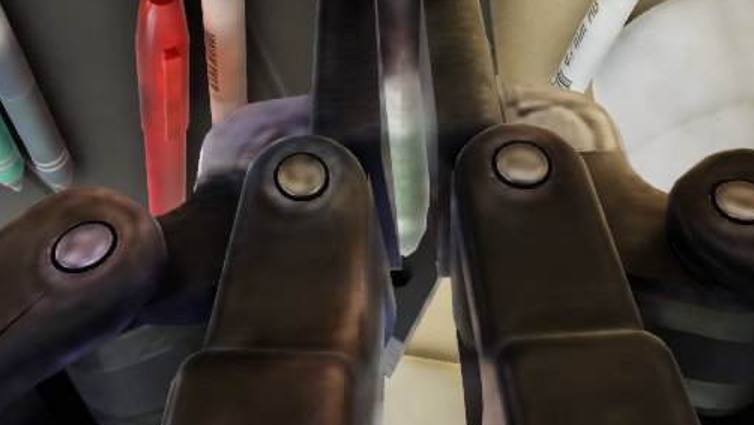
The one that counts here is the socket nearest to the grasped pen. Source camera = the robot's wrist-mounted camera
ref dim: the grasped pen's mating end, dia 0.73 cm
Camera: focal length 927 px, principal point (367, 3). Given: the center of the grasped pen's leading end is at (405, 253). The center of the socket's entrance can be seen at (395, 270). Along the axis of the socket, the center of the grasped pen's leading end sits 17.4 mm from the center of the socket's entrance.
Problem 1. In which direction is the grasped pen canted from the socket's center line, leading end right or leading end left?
right
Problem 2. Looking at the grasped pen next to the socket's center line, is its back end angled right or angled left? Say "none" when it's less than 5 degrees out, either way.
left
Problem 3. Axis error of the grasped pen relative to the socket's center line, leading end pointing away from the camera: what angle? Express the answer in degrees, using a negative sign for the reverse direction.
2.6
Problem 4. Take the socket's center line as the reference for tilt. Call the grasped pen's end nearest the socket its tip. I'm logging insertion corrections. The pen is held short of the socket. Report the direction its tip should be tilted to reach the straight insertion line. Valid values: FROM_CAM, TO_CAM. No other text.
TO_CAM
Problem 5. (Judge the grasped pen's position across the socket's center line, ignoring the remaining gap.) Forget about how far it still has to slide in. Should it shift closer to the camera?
No
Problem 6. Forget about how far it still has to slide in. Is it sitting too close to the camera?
Yes
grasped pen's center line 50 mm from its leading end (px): (402, 144)
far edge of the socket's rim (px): (400, 253)
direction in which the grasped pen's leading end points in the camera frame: [0.04, 0.59, 0.81]
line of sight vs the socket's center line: 21.3 degrees
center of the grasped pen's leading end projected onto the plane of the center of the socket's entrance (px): (396, 281)
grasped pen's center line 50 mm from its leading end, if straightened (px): (439, 142)
